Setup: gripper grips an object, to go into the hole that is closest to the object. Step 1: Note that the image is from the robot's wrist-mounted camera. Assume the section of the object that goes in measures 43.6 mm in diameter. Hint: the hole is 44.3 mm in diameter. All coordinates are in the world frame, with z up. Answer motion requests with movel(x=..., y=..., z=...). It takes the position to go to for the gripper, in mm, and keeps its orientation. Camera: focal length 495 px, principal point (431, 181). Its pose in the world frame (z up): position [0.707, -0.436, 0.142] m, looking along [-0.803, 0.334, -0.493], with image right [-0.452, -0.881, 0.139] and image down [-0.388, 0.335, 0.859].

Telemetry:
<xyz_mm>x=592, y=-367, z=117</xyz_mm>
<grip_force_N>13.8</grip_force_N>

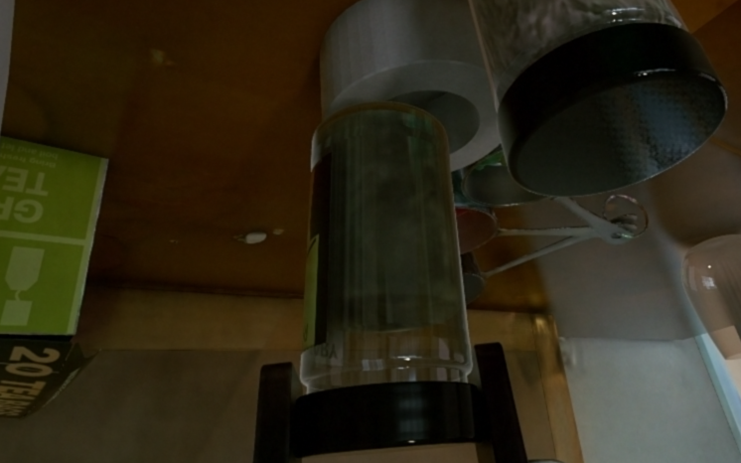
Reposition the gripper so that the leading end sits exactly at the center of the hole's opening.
movel(x=571, y=-373, z=103)

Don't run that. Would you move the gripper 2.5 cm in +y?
movel(x=592, y=-342, z=117)
